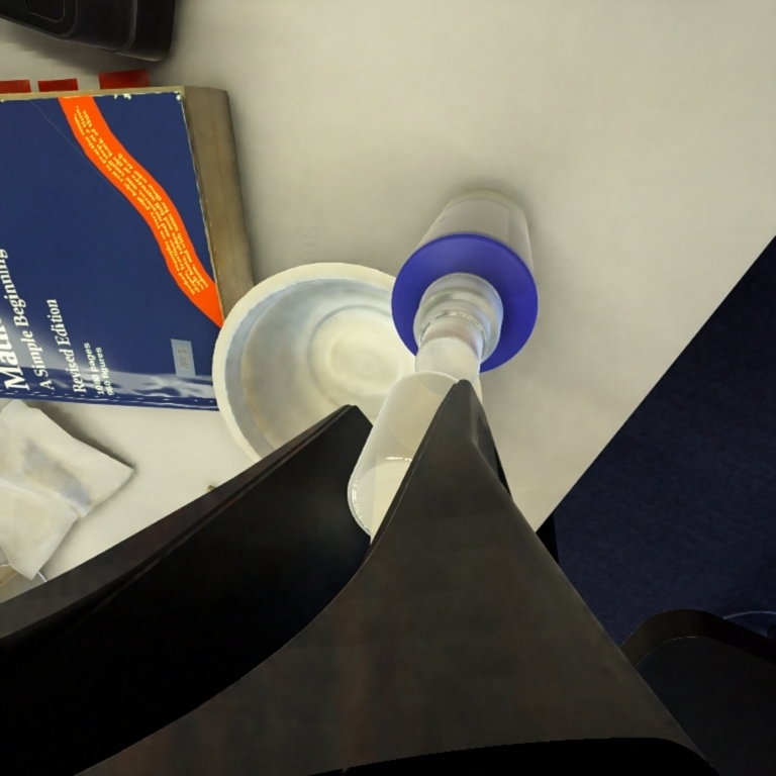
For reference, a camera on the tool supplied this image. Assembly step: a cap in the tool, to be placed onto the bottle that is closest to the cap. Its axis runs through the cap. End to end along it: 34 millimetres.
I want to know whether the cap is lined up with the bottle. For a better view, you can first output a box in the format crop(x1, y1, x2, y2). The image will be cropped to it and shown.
crop(340, 280, 560, 500)
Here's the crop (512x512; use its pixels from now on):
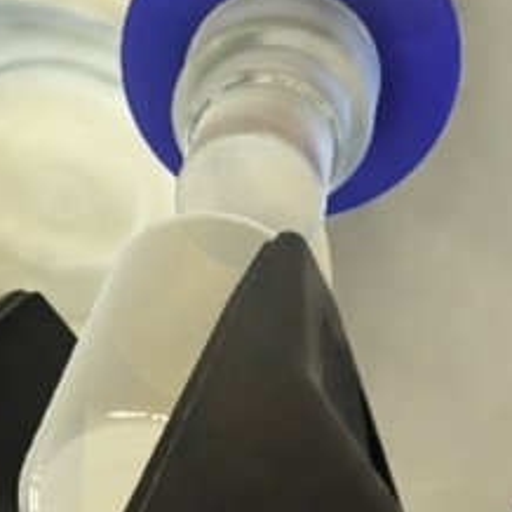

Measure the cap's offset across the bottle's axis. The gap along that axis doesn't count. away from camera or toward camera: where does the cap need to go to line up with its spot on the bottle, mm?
toward camera, 2 mm
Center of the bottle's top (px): (248, 204)
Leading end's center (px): (212, 313)
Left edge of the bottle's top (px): (174, 185)
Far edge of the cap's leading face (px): (189, 404)
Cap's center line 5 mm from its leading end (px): (205, 338)
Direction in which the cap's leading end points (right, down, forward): [0.21, -0.43, 0.88]
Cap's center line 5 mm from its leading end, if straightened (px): (206, 338)
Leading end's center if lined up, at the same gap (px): (224, 298)
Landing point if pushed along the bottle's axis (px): (238, 217)
